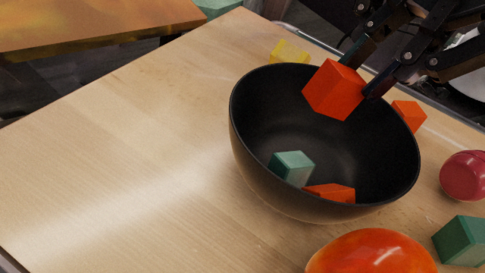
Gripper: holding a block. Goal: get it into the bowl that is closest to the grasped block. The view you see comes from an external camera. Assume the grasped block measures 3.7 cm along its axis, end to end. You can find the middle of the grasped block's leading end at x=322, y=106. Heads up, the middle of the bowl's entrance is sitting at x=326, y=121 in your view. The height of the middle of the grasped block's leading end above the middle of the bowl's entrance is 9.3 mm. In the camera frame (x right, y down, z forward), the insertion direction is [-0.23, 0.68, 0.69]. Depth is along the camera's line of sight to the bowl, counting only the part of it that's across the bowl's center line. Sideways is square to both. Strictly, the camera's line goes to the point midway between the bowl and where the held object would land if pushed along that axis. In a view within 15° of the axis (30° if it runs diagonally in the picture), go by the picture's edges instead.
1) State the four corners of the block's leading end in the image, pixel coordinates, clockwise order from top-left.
x=300, y=91, x=329, y=102, x=343, y=121, x=314, y=111

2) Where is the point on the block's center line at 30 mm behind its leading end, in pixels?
x=344, y=79

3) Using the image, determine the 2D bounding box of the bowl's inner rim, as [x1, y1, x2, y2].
[232, 63, 418, 203]

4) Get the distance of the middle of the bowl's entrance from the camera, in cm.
32.5 cm

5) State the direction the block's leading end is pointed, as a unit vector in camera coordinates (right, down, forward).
[-0.51, 0.70, 0.49]

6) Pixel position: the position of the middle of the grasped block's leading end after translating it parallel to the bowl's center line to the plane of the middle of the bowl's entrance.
x=317, y=114

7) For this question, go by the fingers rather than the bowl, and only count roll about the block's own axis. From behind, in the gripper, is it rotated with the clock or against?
with

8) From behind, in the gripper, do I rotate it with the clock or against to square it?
against

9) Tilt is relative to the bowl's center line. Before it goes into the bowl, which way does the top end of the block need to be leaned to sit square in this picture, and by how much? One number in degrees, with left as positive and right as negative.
12°

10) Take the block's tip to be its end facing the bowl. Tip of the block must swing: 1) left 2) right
2

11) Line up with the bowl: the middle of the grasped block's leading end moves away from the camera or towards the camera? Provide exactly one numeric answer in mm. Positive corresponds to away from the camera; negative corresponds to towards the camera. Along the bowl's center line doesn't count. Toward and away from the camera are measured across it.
-4

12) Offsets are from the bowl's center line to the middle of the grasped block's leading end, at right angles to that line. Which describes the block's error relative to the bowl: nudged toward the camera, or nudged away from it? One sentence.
It's nudged away from the camera.

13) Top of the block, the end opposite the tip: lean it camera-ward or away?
Camera-ward
